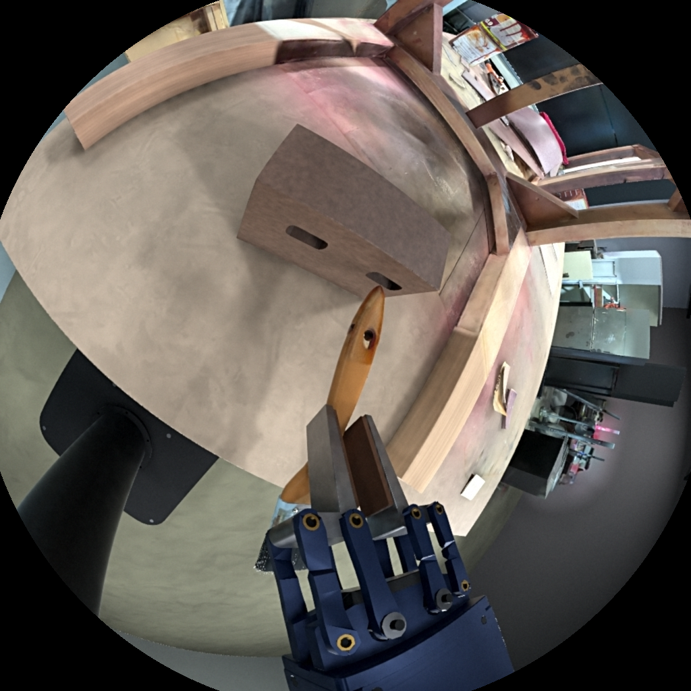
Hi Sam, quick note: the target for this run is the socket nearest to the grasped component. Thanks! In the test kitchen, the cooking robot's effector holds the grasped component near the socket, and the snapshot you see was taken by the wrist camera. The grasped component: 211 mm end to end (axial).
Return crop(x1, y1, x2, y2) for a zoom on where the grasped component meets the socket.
crop(290, 220, 470, 400)
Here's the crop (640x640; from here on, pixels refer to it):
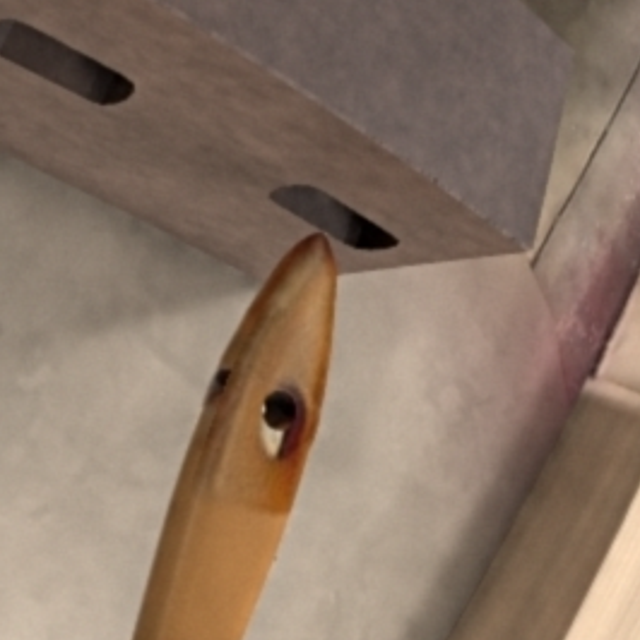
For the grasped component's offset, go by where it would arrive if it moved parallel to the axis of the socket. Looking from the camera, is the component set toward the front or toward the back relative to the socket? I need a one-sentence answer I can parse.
It is set toward the front.
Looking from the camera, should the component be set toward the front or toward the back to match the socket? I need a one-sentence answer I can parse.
It should be set toward the back.
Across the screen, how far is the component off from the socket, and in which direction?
1.7 mm to the left
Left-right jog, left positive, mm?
-1.7 mm
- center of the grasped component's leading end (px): (319, 234)
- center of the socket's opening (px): (334, 219)
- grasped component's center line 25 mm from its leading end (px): (276, 369)
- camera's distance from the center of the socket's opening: 16.4 cm
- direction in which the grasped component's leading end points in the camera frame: [0.32, -0.94, 0.10]
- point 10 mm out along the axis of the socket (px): (319, 268)
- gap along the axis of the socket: 6.4 mm
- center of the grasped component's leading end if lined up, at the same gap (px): (324, 250)
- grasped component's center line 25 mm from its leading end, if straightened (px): (275, 369)
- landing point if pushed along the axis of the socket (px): (329, 202)
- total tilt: 0°
